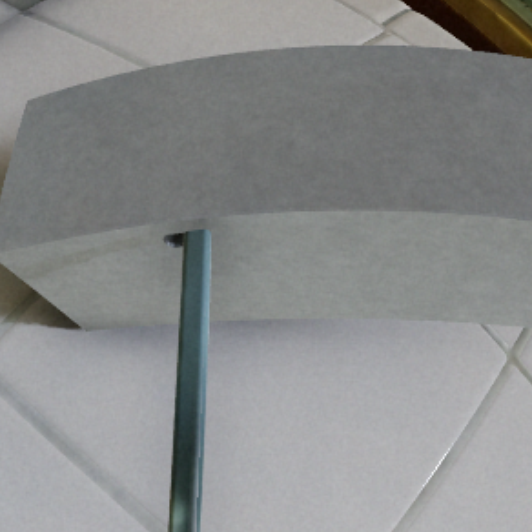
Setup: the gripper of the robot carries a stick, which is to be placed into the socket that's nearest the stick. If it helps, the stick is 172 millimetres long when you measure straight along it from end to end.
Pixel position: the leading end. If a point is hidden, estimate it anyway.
(197,234)
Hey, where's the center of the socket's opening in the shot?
(181,240)
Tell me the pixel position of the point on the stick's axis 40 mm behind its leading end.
(187,477)
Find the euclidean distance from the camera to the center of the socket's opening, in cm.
9.3 cm
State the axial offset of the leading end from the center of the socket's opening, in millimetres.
2.0 mm
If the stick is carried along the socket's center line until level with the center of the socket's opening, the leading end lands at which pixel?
(198,225)
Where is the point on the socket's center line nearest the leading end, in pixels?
(181,249)
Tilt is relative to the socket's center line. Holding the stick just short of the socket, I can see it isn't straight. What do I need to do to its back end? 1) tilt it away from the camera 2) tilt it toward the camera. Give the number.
1
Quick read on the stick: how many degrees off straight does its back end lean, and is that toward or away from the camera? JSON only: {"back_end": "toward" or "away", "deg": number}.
{"back_end": "toward", "deg": 3.2}
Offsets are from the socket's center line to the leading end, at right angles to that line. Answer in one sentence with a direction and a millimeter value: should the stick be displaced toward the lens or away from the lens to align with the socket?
It should be displaced 5.1 mm away from the lens.
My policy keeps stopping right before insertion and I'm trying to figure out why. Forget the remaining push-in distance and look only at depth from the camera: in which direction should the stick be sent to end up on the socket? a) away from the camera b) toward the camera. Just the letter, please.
a
